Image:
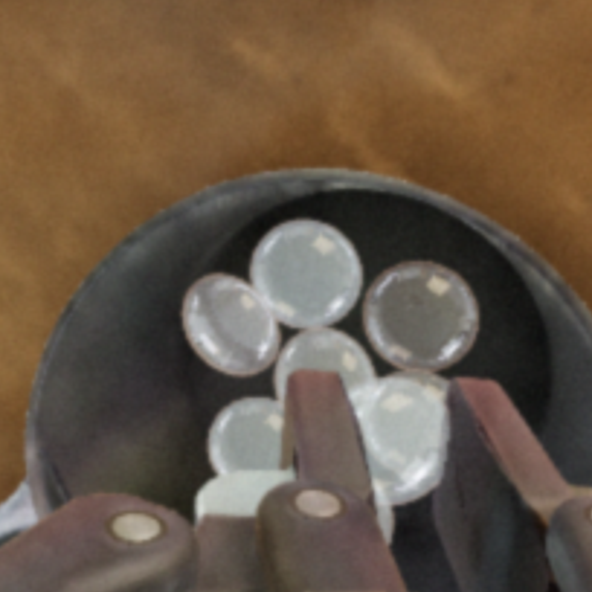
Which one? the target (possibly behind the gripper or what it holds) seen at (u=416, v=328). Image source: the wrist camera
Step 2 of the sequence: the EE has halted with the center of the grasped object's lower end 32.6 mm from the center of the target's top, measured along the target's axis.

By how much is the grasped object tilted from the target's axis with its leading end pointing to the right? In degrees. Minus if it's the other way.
-17
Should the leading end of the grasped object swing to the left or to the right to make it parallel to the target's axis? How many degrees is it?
17° right
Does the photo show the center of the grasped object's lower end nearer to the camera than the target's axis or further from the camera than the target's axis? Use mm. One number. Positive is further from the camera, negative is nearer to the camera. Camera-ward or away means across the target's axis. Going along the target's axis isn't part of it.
3.8
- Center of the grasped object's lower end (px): (382, 428)
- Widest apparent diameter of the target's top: 71 px
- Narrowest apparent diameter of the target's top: 65 px
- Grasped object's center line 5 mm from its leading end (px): (387, 448)
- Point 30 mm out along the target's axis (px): (393, 398)
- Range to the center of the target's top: 20.3 cm
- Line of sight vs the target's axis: 20°
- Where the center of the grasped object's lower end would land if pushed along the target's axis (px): (408, 348)
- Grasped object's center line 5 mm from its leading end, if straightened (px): (377, 443)
